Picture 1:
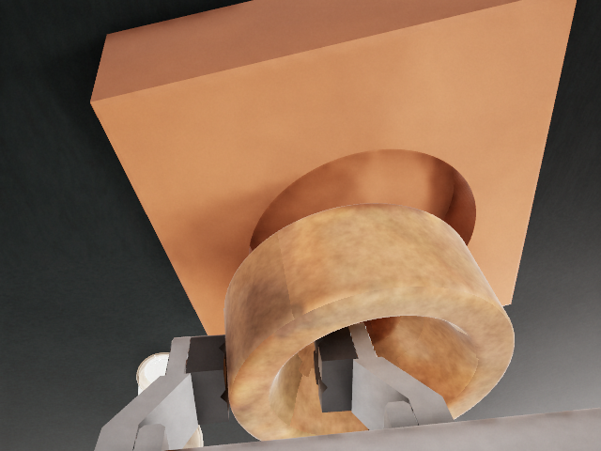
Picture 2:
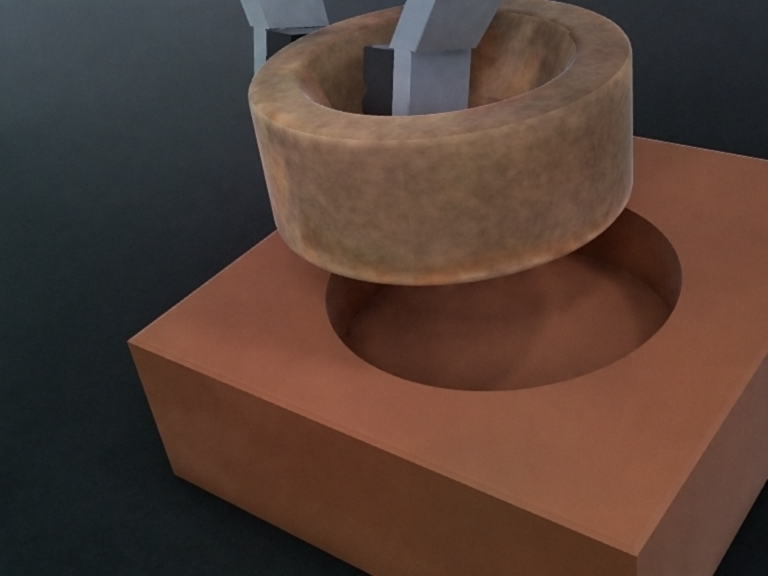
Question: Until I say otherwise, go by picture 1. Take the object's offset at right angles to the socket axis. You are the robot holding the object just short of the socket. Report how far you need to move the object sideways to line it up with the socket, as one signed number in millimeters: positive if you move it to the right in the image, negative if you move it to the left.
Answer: +10.5 mm
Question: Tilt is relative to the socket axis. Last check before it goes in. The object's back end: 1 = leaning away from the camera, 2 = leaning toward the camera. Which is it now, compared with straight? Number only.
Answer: 2
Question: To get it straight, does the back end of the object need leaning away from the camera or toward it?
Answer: Away from the camera
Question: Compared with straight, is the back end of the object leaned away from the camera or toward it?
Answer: Toward the camera
